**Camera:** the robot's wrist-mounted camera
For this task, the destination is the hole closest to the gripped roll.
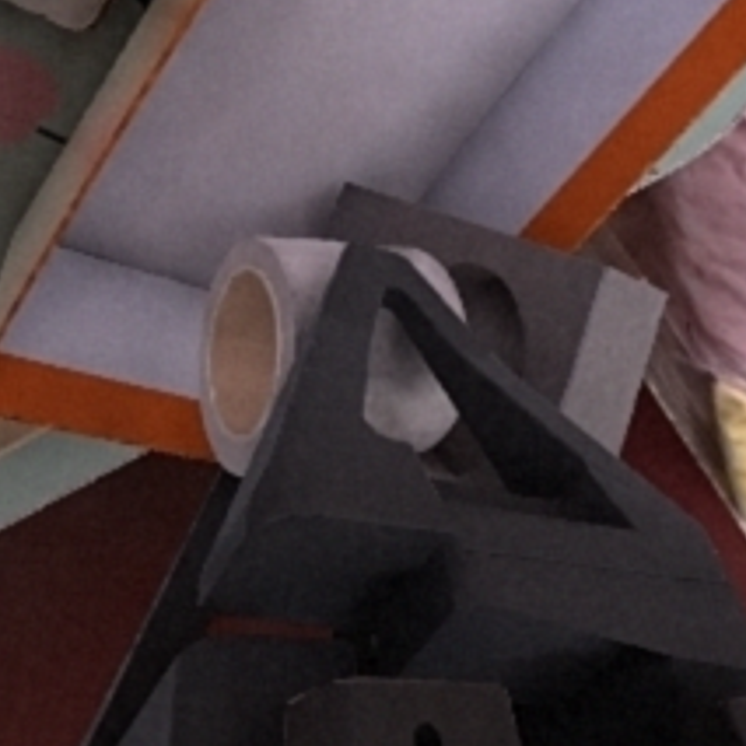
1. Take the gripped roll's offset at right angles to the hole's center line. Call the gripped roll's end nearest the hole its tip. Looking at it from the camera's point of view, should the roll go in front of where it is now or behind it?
behind
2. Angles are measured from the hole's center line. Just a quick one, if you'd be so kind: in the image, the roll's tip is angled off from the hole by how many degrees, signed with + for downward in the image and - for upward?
-14°
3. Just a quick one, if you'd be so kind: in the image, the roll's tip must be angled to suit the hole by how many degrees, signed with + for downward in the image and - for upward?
+14°
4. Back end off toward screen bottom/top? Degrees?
Toward screen bottom, 14°
